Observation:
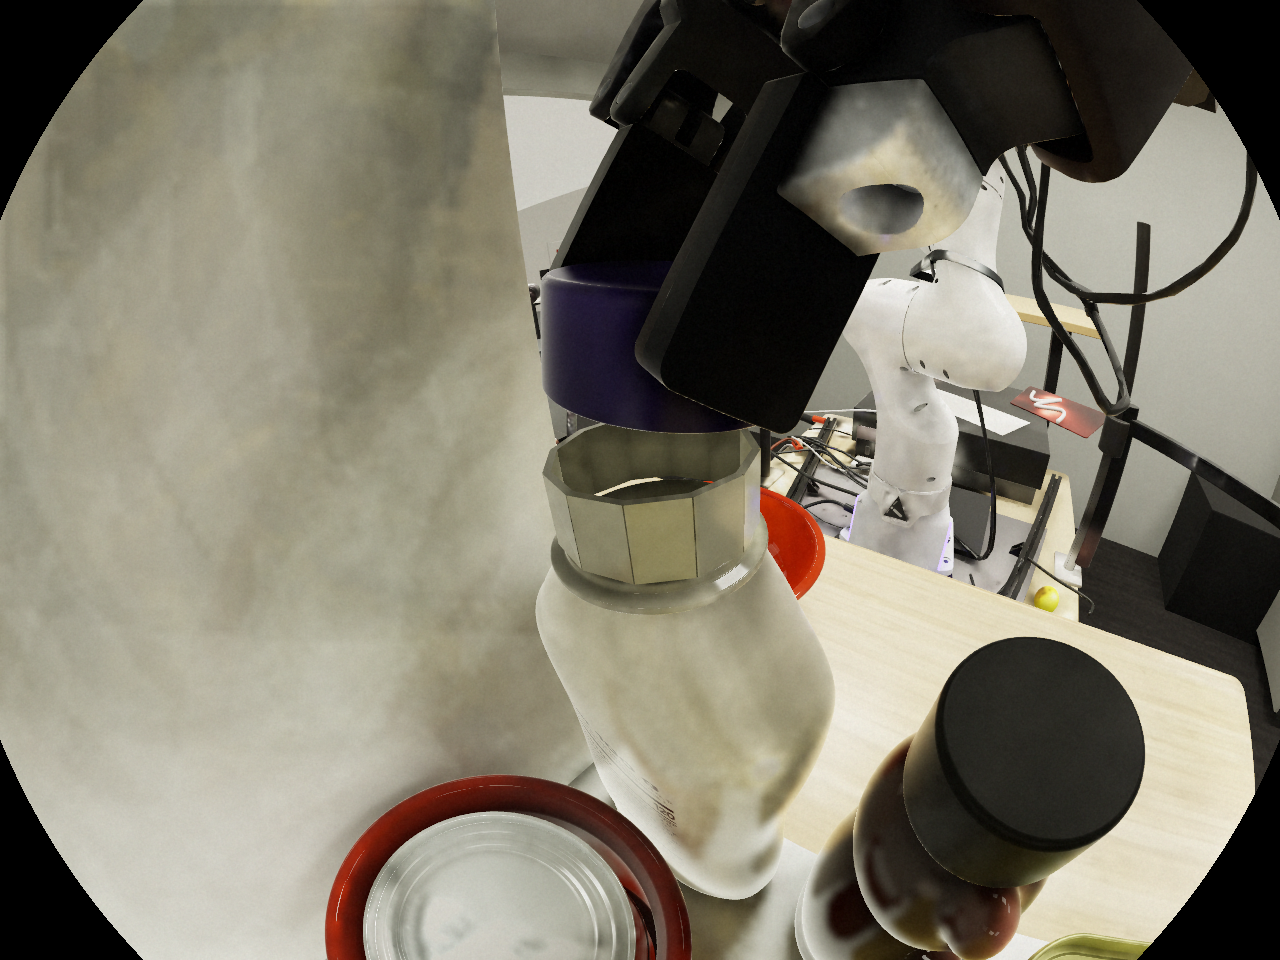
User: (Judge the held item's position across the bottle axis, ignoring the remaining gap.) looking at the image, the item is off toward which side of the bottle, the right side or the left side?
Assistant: the right side
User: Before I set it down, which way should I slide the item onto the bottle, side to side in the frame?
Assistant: Left
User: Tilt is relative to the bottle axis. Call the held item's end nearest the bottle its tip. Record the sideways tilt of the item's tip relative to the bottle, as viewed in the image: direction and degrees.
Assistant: Left, 8°
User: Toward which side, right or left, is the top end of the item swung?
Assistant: right
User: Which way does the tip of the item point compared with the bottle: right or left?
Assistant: Left
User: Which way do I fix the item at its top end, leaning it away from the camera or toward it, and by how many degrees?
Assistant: Away from the camera, 4°
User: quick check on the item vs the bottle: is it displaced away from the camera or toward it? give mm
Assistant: away from the camera, 3.0 mm
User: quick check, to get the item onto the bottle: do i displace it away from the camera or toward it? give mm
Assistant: toward the camera, 3.0 mm
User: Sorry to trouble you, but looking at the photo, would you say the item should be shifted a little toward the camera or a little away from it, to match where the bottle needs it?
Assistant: toward
